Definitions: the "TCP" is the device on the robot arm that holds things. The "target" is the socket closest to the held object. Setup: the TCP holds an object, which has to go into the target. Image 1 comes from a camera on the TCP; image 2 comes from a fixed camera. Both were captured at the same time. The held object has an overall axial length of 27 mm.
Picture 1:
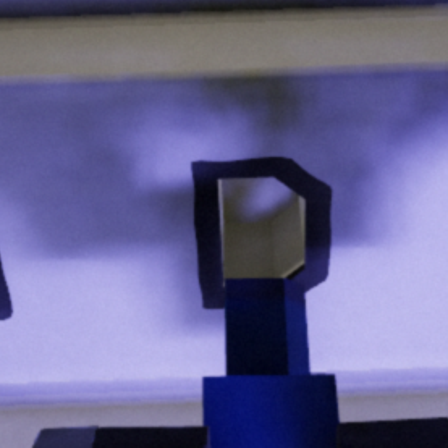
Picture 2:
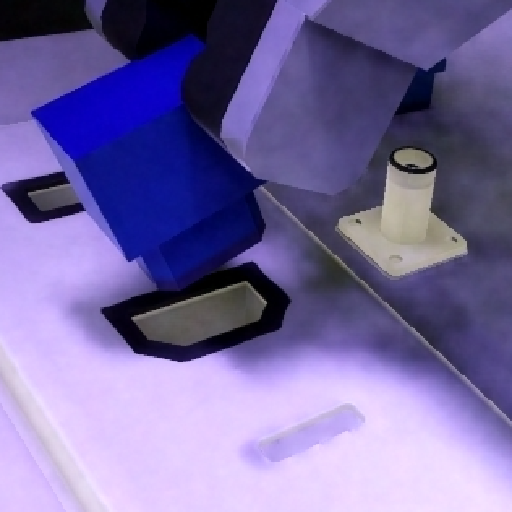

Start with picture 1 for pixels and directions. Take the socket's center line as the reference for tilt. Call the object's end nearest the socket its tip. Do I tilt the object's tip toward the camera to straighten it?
No.
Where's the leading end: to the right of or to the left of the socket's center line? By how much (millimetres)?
0.0 mm
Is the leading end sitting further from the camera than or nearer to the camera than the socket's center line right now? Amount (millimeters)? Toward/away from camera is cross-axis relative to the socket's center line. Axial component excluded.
0.2 mm nearer
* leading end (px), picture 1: (265,308)
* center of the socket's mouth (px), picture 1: (262,236)
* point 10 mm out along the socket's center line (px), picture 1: (265,304)
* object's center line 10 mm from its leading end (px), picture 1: (269,405)
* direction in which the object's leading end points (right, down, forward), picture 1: [-0.03, -0.77, 0.64]
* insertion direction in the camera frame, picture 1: [-0.03, -0.51, 0.86]
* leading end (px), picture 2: (207,250)
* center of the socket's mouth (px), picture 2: (205,313)
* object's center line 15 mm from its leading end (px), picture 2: (170,167)
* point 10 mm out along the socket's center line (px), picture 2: (205,255)
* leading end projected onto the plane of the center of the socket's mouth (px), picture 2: (207,312)
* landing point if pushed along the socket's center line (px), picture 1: (262,235)
